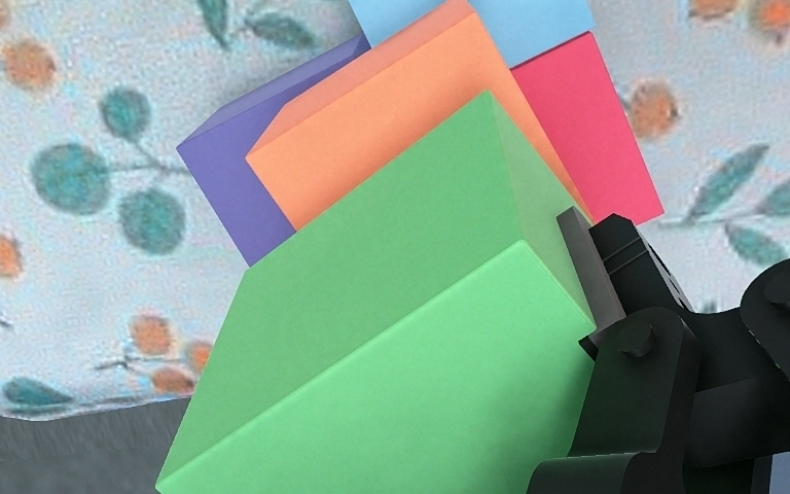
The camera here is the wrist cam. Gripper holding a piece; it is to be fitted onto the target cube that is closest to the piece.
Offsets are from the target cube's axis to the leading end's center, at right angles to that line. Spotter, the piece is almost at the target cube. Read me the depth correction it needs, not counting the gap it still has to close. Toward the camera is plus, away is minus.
+13.8 mm

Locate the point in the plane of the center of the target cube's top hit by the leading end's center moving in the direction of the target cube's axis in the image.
(448, 246)

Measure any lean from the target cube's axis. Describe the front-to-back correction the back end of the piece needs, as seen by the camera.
Leaning toward the camera

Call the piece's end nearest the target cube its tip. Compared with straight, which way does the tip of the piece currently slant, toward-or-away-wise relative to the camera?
Toward the camera

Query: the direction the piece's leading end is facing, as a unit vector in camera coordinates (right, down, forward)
[0.04, -0.46, 0.89]

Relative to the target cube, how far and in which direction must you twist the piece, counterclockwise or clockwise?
Twist it 7° clockwise.

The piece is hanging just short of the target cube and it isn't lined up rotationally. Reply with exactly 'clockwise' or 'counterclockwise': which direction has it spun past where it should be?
counterclockwise

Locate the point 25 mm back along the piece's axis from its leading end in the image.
(456, 353)

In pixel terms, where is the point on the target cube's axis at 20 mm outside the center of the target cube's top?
(428, 225)

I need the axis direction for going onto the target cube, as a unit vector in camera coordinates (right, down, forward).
[0.02, -0.37, 0.93]

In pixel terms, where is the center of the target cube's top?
(427, 199)

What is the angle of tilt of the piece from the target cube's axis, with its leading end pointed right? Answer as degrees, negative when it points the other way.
1

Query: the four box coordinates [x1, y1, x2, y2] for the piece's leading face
[243, 87, 662, 453]

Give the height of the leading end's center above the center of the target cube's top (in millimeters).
30.0

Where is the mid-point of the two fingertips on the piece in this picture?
(433, 350)

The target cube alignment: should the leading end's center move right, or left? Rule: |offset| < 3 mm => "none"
left

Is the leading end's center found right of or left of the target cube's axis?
right

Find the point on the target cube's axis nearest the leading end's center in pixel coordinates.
(429, 239)

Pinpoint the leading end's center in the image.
(453, 292)

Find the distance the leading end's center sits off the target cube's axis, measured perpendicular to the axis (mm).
14.6
